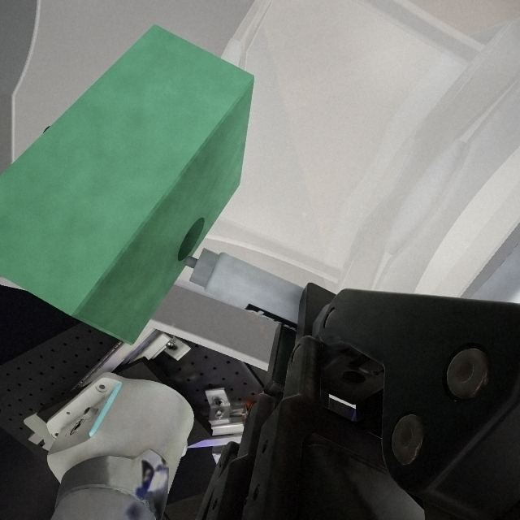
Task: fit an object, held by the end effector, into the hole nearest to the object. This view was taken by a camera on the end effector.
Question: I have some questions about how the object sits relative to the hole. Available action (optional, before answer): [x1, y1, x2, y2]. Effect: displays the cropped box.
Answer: [110, 150, 340, 380]
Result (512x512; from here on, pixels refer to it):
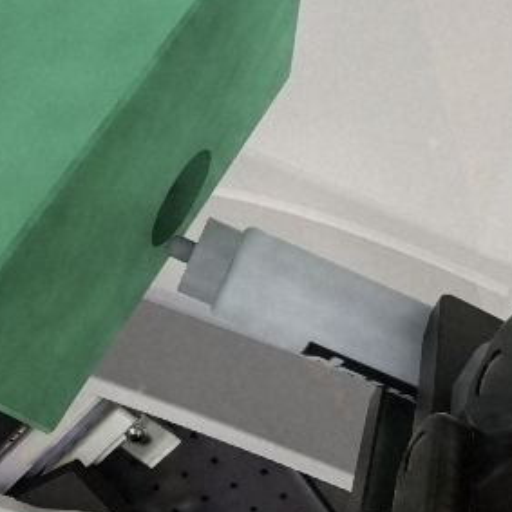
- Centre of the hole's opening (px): (182, 198)
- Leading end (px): (166, 242)
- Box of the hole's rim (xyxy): [151, 149, 210, 246]
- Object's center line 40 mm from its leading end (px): (371, 331)
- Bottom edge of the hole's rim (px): (154, 246)
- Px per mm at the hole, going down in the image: 5.4
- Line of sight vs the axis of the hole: 76°
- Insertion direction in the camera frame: [-0.88, -0.48, 0.05]
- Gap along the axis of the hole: 3.6 mm
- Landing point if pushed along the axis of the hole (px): (148, 232)
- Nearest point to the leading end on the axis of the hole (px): (198, 207)
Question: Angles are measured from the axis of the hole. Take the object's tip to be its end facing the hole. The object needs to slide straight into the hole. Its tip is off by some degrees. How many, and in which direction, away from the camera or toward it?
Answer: 11 degrees, toward the camera.
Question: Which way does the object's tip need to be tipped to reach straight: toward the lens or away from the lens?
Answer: Away from the lens, by 11°.
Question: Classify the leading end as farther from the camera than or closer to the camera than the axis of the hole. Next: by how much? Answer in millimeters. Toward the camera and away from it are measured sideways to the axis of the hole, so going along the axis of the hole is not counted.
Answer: Closer, 8.0 mm
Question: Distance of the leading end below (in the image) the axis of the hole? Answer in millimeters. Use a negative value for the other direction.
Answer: 8.3
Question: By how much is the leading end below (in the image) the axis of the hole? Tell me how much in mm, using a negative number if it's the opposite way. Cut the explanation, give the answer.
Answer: 8.3
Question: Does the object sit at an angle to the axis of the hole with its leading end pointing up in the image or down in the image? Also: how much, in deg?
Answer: Down, 5°
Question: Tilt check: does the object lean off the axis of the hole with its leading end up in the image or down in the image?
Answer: Down
